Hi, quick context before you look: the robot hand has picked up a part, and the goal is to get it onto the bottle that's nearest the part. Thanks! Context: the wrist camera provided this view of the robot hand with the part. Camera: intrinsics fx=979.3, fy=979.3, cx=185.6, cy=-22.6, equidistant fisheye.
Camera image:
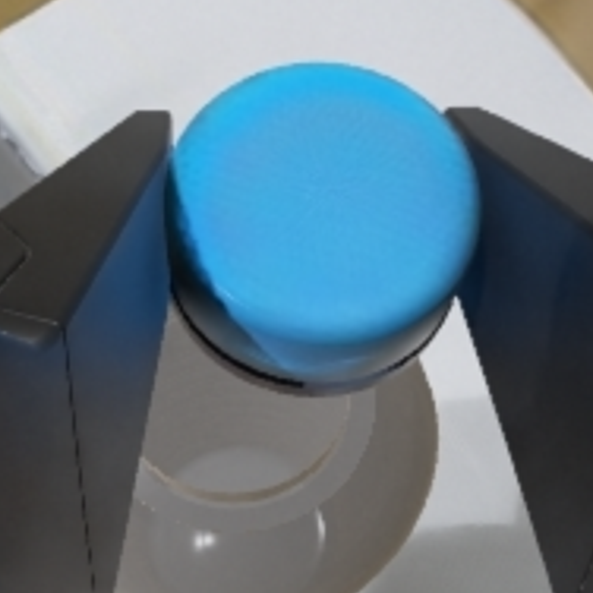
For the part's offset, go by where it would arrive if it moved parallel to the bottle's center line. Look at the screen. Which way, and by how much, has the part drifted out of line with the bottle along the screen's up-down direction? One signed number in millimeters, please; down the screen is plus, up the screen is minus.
-12.1 mm

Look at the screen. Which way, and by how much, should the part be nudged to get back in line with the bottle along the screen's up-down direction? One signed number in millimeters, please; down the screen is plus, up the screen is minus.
+12.1 mm

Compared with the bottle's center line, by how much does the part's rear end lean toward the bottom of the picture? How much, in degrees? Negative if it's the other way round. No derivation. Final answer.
-7

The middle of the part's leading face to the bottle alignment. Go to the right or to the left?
left

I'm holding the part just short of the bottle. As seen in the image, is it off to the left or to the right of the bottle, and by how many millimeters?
To the right, 8.5 mm

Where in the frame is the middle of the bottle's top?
(232, 376)

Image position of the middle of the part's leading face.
(310, 258)

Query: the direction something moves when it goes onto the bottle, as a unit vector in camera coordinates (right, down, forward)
[0.01, 0.56, 0.83]

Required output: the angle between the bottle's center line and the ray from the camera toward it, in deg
11

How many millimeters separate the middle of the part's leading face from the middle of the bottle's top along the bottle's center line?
Unclear when looking along the axis: probably 0 to 11 mm. A look from the side would help.

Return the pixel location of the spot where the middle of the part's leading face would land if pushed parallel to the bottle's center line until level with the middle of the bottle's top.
(306, 270)

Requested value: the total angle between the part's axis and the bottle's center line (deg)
7

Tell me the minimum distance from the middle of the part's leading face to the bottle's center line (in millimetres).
14.8
